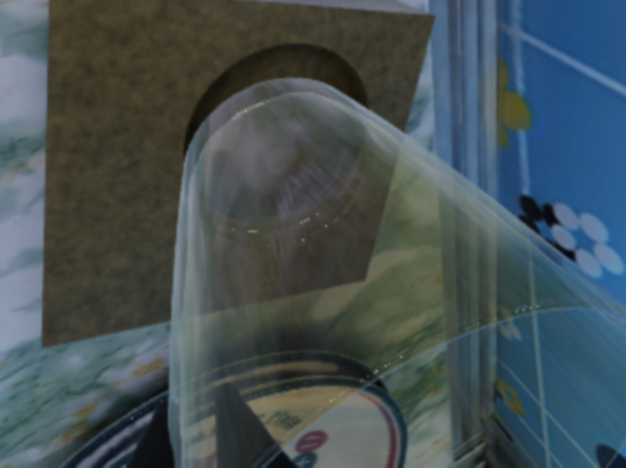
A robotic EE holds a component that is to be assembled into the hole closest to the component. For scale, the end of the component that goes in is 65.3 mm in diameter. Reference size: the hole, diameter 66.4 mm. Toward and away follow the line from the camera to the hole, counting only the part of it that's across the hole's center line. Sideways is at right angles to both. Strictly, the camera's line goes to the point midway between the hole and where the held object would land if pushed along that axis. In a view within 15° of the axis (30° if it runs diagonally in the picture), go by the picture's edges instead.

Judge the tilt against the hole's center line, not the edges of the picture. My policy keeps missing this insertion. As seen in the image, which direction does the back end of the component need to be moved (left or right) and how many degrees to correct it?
Right, 6 degrees
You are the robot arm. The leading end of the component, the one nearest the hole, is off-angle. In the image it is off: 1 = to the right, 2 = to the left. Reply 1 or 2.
1
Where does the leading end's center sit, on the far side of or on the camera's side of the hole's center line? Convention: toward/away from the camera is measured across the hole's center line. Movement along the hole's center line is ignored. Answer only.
Far side
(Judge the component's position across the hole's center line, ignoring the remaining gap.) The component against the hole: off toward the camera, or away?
away
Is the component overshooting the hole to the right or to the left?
left
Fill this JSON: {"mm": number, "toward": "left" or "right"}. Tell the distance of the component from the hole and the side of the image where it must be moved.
{"mm": 5.8, "toward": "right"}
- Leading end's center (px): (278, 159)
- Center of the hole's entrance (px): (283, 137)
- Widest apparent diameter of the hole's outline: 200 px
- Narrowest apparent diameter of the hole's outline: 159 px
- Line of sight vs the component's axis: 39°
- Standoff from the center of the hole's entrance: 4.2 mm
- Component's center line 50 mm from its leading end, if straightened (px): (356, 272)
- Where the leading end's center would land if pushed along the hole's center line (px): (273, 152)
